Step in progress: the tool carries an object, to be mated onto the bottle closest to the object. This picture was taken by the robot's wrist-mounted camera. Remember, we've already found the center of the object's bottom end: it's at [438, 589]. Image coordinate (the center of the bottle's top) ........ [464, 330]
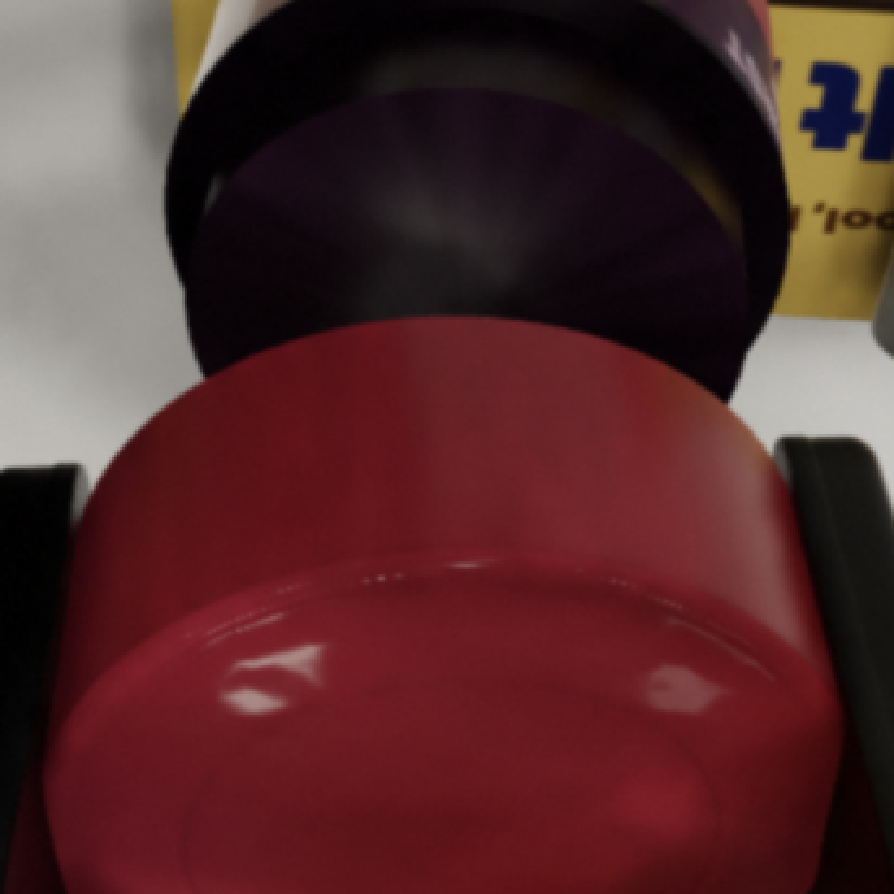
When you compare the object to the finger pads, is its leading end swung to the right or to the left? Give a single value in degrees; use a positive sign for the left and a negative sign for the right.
+1
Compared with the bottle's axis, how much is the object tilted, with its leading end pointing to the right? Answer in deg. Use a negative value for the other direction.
-7
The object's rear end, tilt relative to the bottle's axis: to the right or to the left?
right
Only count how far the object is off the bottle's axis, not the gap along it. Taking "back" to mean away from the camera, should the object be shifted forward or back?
forward
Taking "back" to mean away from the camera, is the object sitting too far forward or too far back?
too far back
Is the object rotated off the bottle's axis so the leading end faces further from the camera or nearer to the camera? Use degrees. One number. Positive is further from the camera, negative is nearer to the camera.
-1
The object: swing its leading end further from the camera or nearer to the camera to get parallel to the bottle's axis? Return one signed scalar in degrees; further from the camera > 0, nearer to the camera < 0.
+1
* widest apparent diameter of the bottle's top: 566 px
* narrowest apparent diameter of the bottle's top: 441 px
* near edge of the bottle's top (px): [491, 86]
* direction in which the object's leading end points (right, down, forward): [-0.06, -0.65, 0.76]
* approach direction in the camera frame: [0.06, -0.63, 0.78]
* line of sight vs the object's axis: 48°
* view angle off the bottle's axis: 39°
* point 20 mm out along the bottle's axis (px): [443, 521]
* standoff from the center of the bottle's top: 19.4 mm
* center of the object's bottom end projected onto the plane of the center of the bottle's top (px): [459, 403]
